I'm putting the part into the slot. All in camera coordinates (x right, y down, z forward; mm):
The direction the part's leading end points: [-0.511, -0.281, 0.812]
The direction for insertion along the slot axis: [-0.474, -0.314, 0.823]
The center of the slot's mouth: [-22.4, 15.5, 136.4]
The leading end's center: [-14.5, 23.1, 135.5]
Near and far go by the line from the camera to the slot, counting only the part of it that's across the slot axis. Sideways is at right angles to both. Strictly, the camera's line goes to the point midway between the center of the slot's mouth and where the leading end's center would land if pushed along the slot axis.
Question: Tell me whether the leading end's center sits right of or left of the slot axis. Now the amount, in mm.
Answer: right, 0.9 mm

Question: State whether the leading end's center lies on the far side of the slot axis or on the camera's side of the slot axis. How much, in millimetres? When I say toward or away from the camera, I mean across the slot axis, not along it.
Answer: far side, 8.5 mm

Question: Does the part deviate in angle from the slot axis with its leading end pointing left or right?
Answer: left
